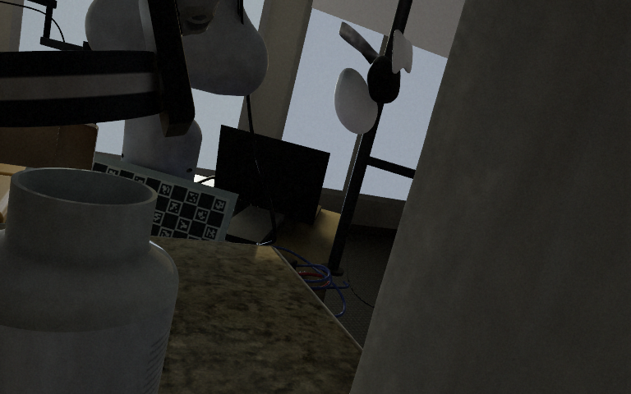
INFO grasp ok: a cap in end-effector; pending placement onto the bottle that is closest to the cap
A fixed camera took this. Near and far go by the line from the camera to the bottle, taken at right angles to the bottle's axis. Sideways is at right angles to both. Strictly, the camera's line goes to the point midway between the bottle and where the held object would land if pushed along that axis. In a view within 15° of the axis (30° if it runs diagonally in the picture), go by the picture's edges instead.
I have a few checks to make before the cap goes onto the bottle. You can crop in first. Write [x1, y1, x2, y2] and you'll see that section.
[0, 10, 290, 300]
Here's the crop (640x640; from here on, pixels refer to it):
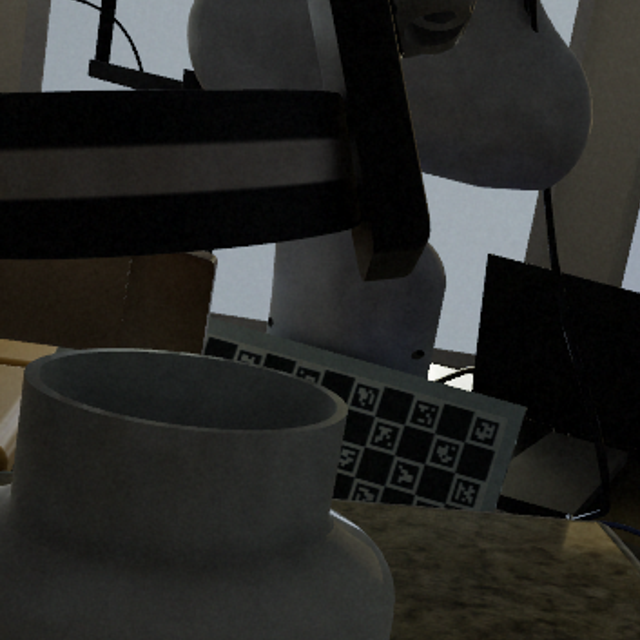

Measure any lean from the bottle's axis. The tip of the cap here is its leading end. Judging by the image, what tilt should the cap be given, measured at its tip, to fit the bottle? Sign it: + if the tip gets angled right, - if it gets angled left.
-17°

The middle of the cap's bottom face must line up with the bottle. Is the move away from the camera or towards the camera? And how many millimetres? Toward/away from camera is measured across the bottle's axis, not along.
5 mm towards

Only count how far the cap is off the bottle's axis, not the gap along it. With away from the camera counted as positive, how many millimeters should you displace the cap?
-5 mm

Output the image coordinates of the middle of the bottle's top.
(198, 387)

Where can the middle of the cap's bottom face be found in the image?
(174, 234)

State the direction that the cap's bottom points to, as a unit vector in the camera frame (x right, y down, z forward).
[0.03, 0.95, 0.30]

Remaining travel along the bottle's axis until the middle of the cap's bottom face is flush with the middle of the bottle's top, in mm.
16 mm

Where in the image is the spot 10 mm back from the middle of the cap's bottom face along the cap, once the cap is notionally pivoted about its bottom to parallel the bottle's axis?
(187, 142)

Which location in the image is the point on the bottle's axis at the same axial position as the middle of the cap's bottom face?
(218, 248)

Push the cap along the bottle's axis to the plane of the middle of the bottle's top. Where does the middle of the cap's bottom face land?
(156, 370)
